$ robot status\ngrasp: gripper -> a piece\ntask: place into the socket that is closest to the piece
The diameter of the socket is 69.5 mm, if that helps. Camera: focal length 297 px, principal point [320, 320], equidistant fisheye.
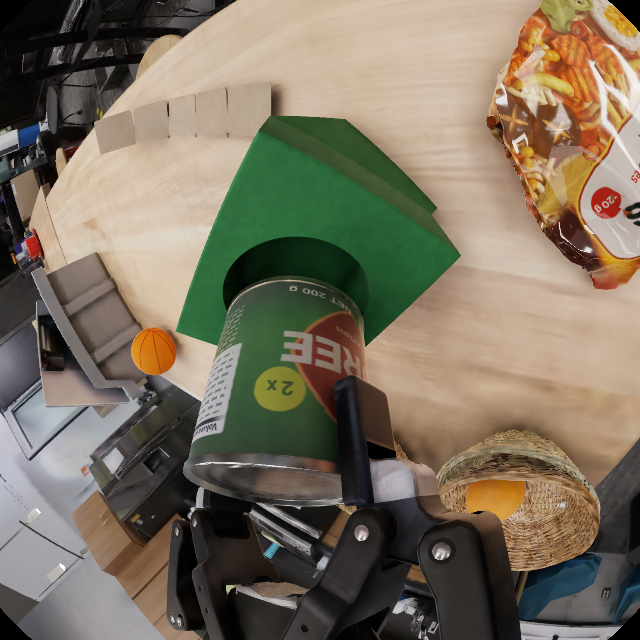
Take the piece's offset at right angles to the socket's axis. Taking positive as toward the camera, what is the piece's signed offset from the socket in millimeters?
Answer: -12.2 mm
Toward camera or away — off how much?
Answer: 12.2 mm away from the camera.
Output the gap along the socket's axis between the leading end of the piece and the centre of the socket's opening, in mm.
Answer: 7.8 mm
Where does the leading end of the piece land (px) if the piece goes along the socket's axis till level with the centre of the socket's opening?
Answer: [294, 318]
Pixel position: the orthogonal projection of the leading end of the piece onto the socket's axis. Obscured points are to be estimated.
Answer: [296, 312]
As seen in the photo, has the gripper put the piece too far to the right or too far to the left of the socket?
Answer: It has put it too far to the left.
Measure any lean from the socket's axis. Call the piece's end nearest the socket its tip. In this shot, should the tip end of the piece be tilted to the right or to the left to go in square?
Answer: It should be tilted to the left.
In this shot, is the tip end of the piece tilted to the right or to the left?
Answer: It's tilted to the right.
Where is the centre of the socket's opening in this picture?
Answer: [296, 300]
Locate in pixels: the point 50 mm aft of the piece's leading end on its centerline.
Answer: [285, 427]
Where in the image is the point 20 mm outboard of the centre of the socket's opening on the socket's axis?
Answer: [296, 333]
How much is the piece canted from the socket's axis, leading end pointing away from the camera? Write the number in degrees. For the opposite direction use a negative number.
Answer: +1
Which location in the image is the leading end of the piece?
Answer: [294, 330]
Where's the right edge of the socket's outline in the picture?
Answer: [368, 301]
